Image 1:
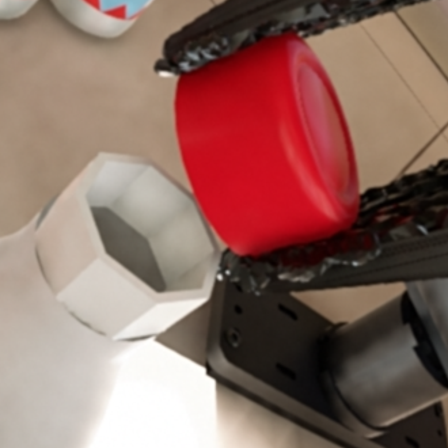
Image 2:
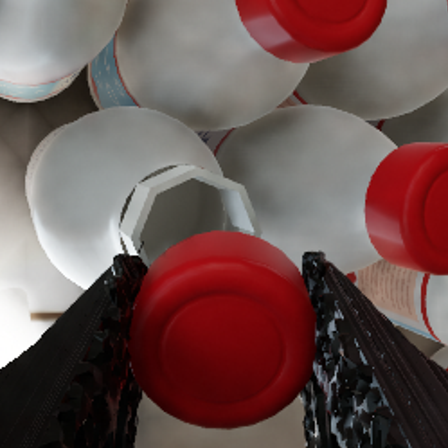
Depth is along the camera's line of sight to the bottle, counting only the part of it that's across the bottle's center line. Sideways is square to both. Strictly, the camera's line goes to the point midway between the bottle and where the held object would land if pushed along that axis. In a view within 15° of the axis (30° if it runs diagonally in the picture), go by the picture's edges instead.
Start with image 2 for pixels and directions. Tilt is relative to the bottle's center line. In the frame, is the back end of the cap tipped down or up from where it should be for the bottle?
down

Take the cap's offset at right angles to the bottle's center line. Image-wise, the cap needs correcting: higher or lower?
Higher

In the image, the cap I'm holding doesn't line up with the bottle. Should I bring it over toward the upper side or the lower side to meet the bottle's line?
upper

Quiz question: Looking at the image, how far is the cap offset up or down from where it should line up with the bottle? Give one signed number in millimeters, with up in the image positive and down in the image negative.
-12.4 mm

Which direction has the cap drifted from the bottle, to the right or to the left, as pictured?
It has drifted to the right.

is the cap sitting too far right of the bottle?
yes

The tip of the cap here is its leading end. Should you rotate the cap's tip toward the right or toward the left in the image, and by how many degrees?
Toward the left, 19.8°
